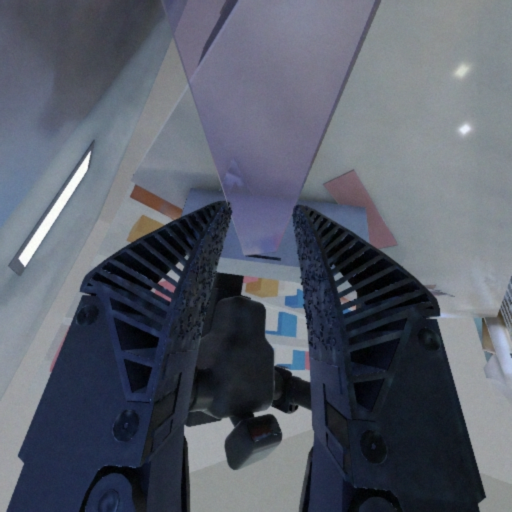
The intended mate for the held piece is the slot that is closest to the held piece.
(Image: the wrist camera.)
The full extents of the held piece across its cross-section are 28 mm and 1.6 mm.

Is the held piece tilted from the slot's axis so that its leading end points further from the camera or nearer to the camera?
further
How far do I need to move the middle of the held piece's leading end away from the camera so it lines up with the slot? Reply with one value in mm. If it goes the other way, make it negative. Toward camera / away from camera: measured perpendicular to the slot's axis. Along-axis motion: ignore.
1.6
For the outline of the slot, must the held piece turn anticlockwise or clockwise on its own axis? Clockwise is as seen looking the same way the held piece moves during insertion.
clockwise
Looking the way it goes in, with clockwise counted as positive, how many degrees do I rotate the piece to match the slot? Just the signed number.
+15
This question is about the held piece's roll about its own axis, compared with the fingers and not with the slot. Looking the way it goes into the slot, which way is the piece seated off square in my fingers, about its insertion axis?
Counterclockwise
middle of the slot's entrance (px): (262, 257)
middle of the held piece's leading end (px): (260, 253)
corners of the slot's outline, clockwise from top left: (247, 254), (278, 257), (278, 260), (247, 256)
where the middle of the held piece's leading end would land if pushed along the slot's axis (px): (259, 258)
